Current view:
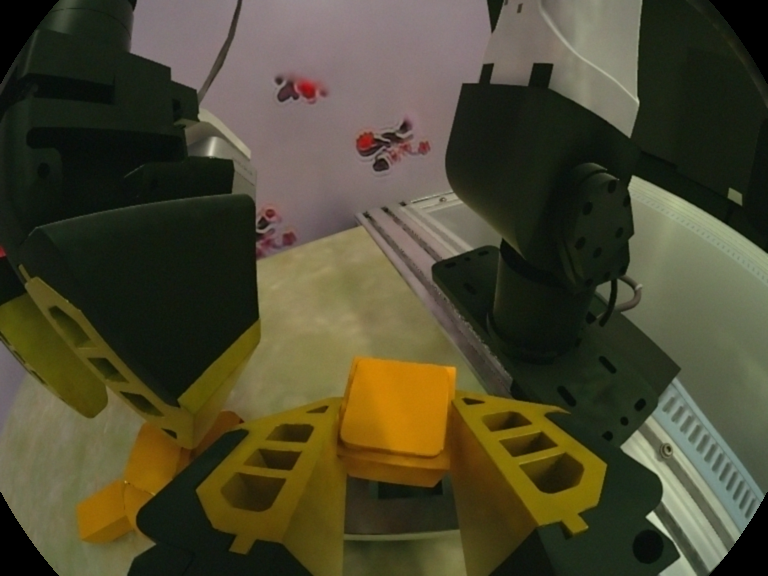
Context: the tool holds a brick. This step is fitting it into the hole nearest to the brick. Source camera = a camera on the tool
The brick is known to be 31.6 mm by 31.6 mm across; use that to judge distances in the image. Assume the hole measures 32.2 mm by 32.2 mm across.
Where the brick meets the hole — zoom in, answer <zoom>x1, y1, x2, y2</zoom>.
<zoom>270, 320, 500, 550</zoom>
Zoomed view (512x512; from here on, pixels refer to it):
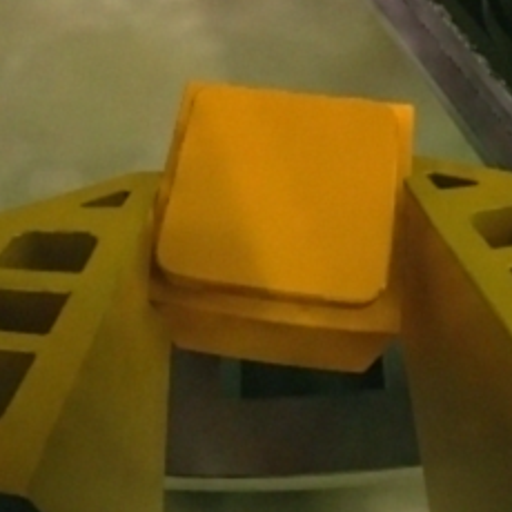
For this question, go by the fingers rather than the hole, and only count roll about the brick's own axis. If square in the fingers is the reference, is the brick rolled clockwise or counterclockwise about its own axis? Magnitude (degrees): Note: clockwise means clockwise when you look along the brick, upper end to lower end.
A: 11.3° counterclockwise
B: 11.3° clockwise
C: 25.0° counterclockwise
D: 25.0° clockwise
B
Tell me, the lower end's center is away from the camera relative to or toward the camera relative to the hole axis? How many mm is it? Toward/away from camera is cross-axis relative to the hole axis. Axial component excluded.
2 mm away
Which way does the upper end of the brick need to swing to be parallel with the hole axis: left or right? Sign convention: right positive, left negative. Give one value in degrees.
-4.4
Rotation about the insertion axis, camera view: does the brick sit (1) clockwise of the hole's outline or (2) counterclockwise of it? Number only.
1
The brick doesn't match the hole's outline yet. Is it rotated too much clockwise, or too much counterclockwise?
It's rotated too much clockwise.
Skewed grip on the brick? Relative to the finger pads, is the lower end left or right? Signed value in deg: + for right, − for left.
0.5
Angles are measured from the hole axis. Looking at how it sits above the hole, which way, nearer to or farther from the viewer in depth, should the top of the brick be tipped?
Away from the viewer
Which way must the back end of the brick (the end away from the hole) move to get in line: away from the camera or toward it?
Away from the camera
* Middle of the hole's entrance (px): x=301, y=320
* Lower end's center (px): x=283, y=277
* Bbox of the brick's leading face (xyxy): [177, 186, 380, 372]
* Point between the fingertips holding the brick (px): x=278, y=192
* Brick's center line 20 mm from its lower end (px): x=283, y=243
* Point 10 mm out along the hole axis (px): x=296, y=304
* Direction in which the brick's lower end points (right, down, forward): [0.04, 0.71, 0.71]
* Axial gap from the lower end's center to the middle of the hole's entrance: 20 mm
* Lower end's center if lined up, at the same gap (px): x=290, y=286
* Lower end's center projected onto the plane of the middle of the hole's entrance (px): x=295, y=312
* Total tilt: 9.1°
